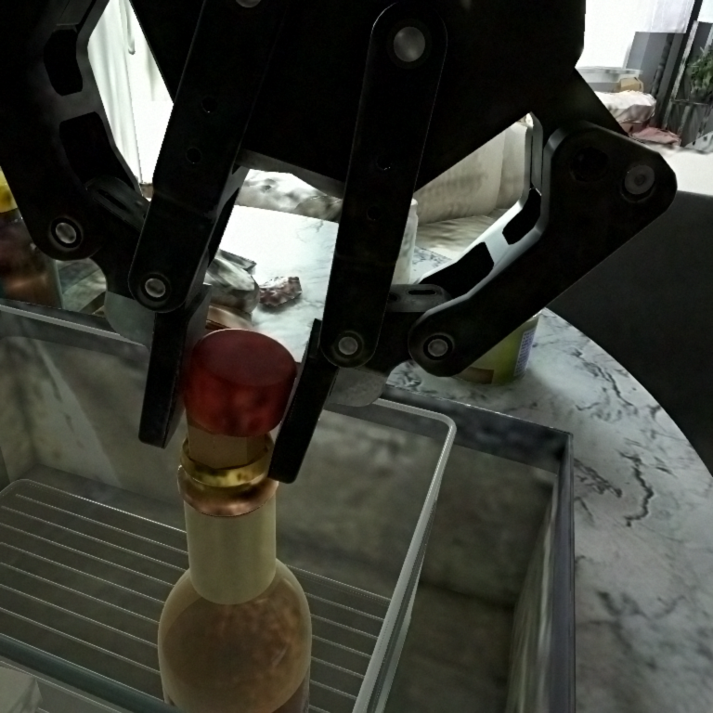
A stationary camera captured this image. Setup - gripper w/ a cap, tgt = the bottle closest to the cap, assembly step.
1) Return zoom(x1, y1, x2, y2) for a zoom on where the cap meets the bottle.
zoom(150, 330, 320, 500)
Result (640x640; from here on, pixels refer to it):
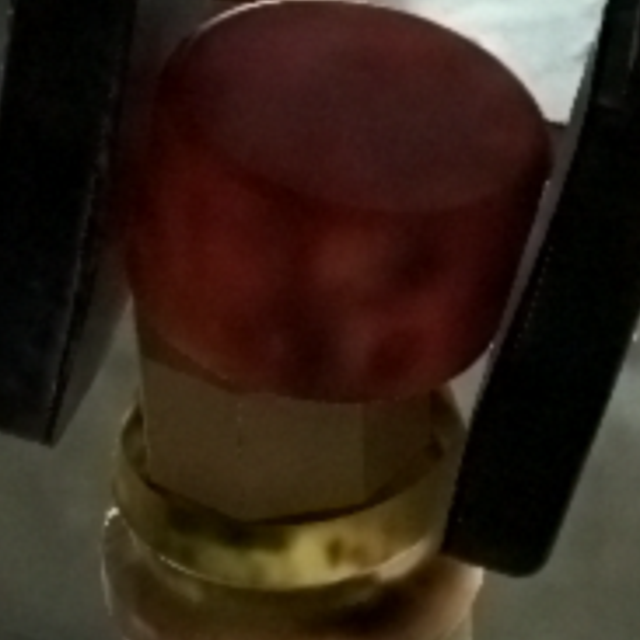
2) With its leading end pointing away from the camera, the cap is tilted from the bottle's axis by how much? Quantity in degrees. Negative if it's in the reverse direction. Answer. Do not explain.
+5
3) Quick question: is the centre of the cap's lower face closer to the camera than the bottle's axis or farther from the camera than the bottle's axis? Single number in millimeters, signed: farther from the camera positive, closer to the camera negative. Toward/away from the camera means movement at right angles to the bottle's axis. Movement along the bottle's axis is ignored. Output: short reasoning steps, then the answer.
Leading end at (317, 274), bottle at (282, 304)
Gap along the axis ≈ 3.8 mm
Pushed straight on, it lands at (319, 322)
Its miss has a component of 19.8 px closer to the camera
Scale that way ≈ 8.85 px/mm
Offset = 19.8 / 8.85 = 2.2 mm
Answer: -2.2
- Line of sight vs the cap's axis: 52 deg
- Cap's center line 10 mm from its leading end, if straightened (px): (313, 141)
